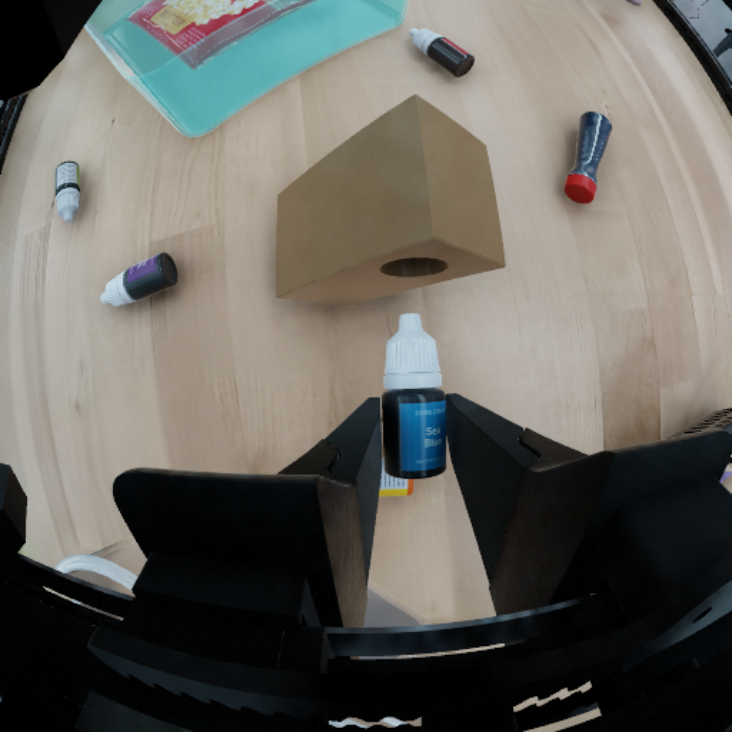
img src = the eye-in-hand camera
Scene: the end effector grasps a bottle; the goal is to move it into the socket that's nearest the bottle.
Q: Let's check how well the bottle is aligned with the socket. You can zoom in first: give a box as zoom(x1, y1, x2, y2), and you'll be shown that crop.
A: zoom(260, 200, 570, 510)
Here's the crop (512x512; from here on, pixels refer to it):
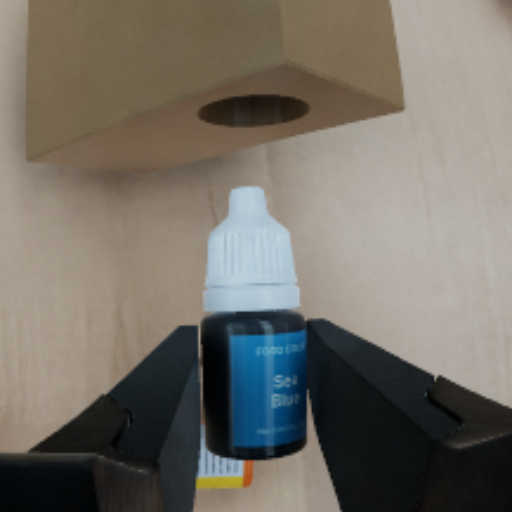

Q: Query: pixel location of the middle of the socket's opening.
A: [253, 112]

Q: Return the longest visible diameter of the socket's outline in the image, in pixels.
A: 114 px

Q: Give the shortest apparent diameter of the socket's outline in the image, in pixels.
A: 32 px

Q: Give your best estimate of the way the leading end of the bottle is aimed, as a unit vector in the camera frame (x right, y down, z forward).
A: [-0.04, -1.00, 0.02]

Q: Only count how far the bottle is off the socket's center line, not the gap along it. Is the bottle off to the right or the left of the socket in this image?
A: The left

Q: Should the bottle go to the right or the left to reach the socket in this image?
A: The right

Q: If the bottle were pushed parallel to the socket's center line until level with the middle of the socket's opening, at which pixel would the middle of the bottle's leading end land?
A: [241, 107]

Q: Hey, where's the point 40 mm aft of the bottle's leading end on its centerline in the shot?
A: [255, 410]

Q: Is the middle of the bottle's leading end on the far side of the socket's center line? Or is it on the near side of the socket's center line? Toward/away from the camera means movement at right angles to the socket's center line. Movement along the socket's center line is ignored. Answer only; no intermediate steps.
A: near side

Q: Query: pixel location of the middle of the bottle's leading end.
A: [246, 188]

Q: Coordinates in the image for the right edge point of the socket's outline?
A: [310, 109]
